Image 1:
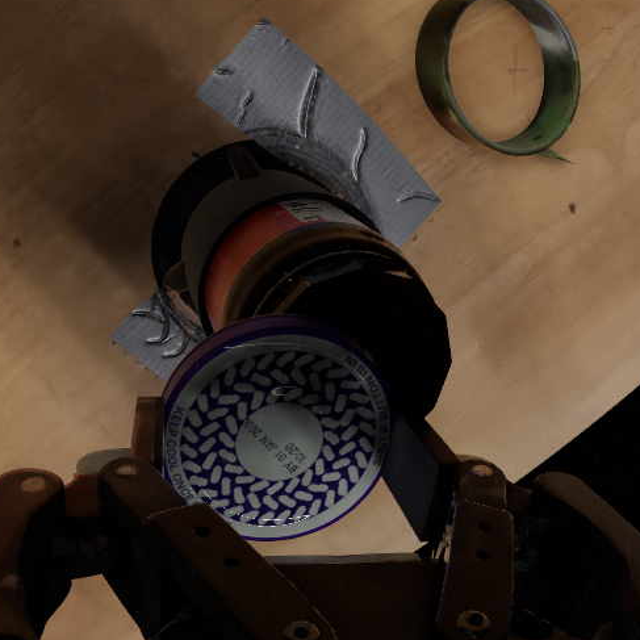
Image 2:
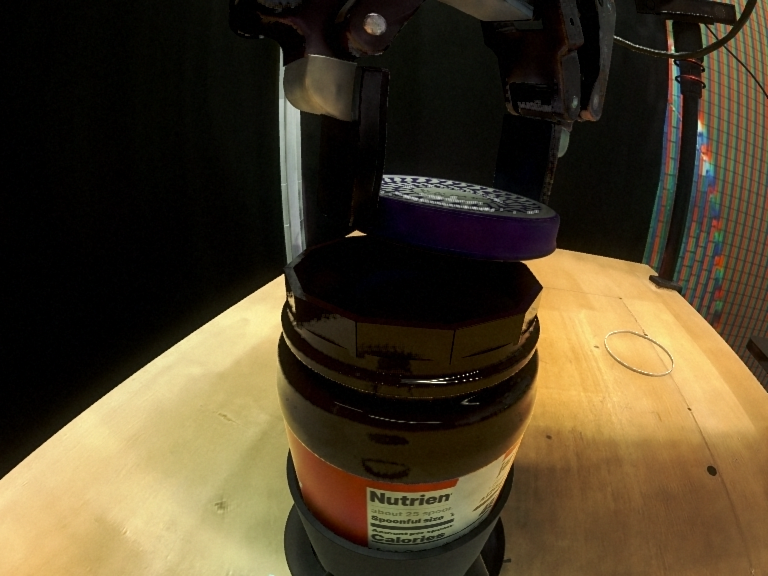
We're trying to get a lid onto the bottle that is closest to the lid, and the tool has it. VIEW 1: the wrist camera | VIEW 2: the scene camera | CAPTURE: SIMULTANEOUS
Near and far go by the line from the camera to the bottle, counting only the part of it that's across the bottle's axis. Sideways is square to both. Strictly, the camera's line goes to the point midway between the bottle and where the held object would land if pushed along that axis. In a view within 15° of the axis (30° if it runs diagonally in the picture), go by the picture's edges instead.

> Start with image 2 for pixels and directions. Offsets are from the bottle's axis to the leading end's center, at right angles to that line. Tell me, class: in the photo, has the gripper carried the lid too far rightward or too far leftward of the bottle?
It has carried it too far rightward.
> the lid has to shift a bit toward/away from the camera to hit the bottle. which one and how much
toward, 27.7 mm
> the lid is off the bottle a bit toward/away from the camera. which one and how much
away, 27.7 mm
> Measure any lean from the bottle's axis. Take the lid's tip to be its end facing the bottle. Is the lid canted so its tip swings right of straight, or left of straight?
Left
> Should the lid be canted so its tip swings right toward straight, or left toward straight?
Right
